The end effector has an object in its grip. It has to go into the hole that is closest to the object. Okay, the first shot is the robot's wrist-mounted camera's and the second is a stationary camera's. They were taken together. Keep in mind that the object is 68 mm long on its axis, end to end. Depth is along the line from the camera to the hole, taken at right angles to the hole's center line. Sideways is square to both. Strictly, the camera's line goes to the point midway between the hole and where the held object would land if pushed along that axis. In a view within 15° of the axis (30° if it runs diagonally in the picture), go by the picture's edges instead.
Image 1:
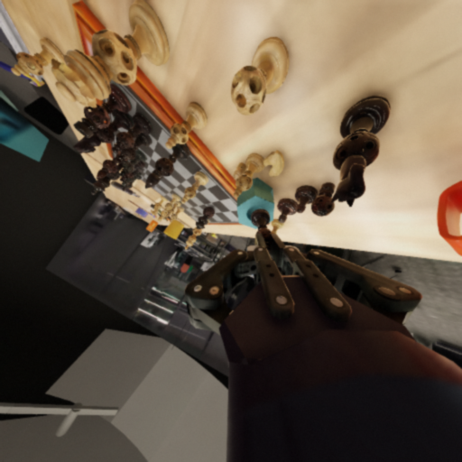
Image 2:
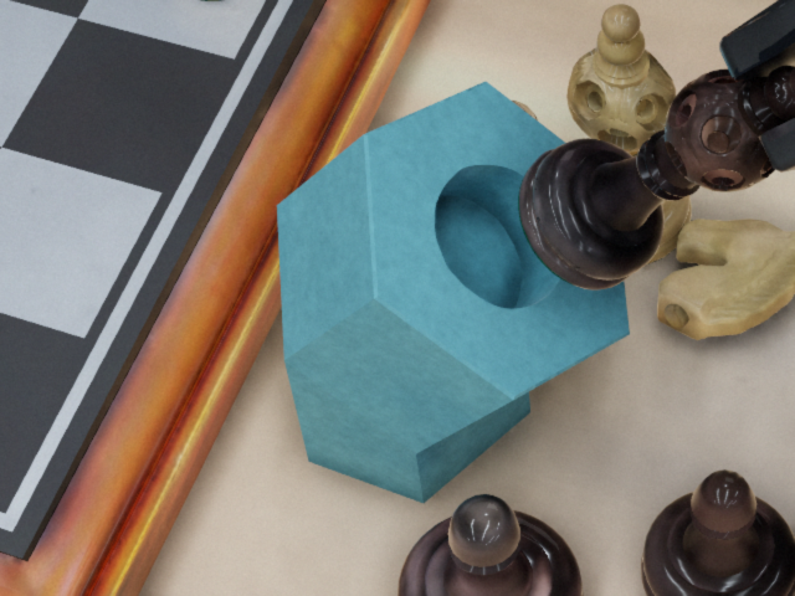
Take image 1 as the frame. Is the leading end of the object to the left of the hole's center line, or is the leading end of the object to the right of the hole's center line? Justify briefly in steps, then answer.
Leading end at (259, 216), hole at (255, 214)
Gap along the axis ≈ 15.2 mm
Pushed straight in, it lands at (258, 211)
Its miss has a component of 3.7 px to the right
Scale that way ≈ 0.64 px/mm
Offset = 3.7 / 0.64 = 5.8 mm
So: right
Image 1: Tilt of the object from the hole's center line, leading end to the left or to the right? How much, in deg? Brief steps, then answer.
Leading end at (259, 216)
50 mm back along its center line: (264, 240)
If it were straight, that would be at (264, 241)
The difference has a component of 0.7 px to the right
At about 0.84 px/mm, that's 0.7 / 0.84 = 0.8 mm
Its back end leans asin(0.8 / 50) = 1° that way, so its leading end points to the left
So: 1 degree left
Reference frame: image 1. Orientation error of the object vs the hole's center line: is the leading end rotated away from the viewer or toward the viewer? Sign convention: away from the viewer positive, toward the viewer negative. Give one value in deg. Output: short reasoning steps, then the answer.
Leading end at (259, 216)
50 mm back along its center line: (264, 240)
If it were straight, that would be at (264, 241)
The difference has a component of 0.7 px toward the viewer
At about 0.56 px/mm, that's 0.7 / 0.56 = 1.2 mm
Its back end leans asin(1.2 / 50) = 1° that way, so its leading end points away from the viewer
So: 1
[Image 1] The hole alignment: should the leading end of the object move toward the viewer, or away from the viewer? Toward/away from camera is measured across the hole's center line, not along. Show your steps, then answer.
Image 1: leading end at (259, 216), hole at (255, 214)
Image 2: leading end at (578, 220), hole at (500, 235)
Let g be the gap along the axis, d the offset away from image 1's camera, and s the offset to the right in image 1
s ≈ 5.8 mm
In image 1 it looks 4.8 mm out along the axis: 0.58 g + 0.81 d - 0.02 s = 4.8
In image 2 it looks 13.5 mm out along the axis: 0.64 g - 0.77 d + 0.01 s = 13.5
Solving: g = 15.2 mm, d = -4.8 mm
So: away
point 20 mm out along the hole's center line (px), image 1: (256, 221)
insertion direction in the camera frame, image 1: [0.05, -0.67, 0.74]
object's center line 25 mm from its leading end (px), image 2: (661, 169)
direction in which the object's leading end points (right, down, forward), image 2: [-0.52, 0.33, 0.79]
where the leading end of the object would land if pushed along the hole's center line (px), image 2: (533, 248)
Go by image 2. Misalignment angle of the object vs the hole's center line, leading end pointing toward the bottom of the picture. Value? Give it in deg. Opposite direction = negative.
-1
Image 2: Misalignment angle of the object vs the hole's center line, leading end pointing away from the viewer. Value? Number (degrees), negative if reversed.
-1
